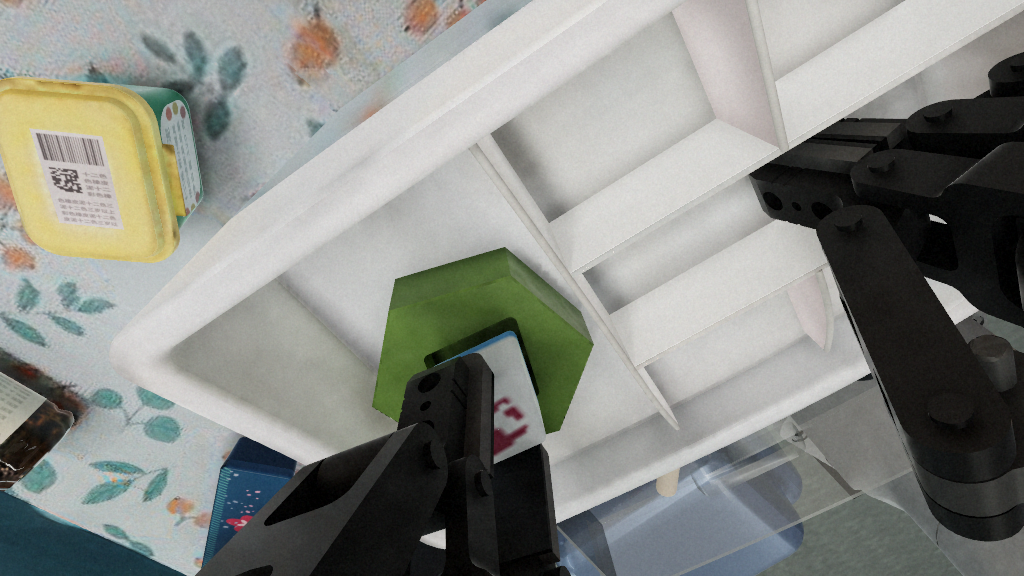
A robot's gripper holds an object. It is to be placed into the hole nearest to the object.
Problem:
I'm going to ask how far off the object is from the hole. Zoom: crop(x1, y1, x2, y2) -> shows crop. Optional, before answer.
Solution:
crop(360, 260, 600, 500)
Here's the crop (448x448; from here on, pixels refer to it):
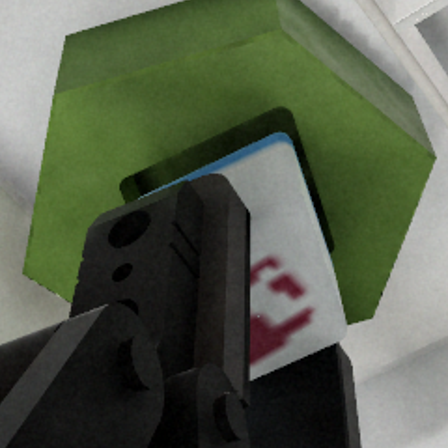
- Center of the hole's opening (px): [227, 218]
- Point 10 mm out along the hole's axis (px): [230, 258]
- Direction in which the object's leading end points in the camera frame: [-0.11, -0.48, 0.87]
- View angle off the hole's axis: 39°
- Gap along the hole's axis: 1.4 mm
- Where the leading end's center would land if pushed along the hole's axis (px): [229, 228]
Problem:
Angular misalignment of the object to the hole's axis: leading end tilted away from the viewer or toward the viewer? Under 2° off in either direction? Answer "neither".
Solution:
neither
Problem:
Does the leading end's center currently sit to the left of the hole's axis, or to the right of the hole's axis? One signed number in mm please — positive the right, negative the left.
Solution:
0.2
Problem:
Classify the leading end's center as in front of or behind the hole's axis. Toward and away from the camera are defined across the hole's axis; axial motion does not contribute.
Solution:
Behind
